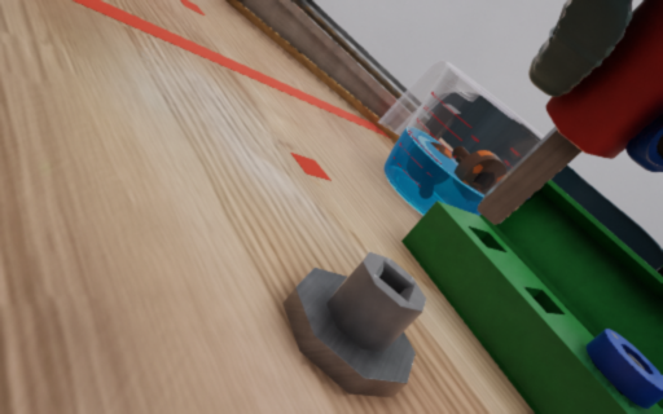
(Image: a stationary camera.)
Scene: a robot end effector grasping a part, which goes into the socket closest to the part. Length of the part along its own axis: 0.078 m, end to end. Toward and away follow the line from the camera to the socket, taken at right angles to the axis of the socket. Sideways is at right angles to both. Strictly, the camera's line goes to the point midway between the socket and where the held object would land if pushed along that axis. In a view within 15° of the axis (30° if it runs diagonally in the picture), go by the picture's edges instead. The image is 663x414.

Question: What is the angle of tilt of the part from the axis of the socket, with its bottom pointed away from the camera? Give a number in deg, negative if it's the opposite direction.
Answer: 23

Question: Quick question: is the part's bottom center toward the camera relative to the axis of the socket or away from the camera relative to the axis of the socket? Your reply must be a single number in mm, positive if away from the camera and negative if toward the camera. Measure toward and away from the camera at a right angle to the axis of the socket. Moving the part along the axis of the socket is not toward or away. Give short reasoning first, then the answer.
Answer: Bottom at (488, 212), socket at (395, 280)
Gap along the axis ≈ 36.5 mm
Pushed straight in, it lands at (406, 299)
Its miss has a component of 6.2 px toward the camera
Scale that way ≈ 1.27 px/mm
Offset = 6.2 / 1.27 = 4.9 mm
Answer: -4.9

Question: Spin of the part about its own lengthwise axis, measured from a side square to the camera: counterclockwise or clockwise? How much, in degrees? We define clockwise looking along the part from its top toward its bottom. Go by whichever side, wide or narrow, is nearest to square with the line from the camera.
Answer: 9° counterclockwise

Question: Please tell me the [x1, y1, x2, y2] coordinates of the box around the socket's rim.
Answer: [376, 261, 412, 300]

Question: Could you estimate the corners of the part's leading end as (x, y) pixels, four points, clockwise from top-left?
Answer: (482, 198), (501, 214), (494, 227), (474, 210)

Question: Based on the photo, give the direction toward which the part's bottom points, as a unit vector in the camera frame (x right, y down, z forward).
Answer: [-0.40, 0.59, 0.70]

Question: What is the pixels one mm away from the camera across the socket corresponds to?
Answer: 1.2

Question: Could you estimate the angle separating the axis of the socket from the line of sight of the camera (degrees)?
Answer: 67

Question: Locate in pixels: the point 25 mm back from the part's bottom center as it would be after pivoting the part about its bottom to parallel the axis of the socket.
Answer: (553, 143)

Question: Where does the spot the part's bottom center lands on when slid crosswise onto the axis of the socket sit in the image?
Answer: (472, 195)
